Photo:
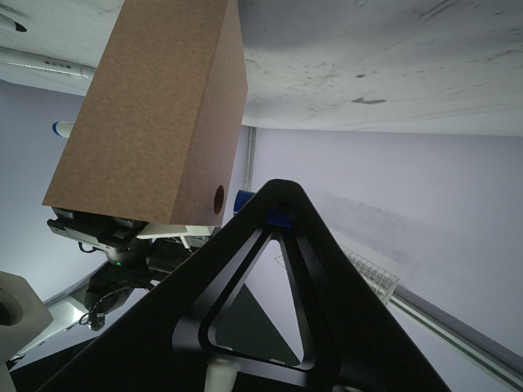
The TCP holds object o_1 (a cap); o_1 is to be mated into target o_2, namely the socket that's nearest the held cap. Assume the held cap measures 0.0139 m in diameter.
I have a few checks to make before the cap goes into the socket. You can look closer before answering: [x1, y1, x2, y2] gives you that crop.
[170, 140, 270, 240]
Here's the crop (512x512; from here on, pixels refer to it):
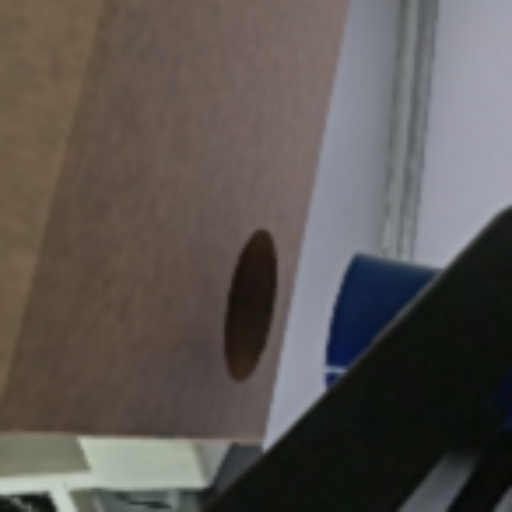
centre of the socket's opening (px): [253, 305]
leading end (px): [345, 322]
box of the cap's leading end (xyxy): [323, 251, 364, 394]
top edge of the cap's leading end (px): [360, 251]
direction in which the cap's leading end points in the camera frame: [-0.98, -0.19, 0.06]
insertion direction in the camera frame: [-0.99, -0.14, 0.05]
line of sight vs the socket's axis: 73.1 degrees
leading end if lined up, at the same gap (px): [342, 318]
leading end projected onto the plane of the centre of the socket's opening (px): [258, 310]
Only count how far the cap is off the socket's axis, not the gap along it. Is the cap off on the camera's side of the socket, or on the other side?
the other side
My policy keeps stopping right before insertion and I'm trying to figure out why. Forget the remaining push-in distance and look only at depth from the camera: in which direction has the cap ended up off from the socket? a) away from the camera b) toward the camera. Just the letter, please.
a
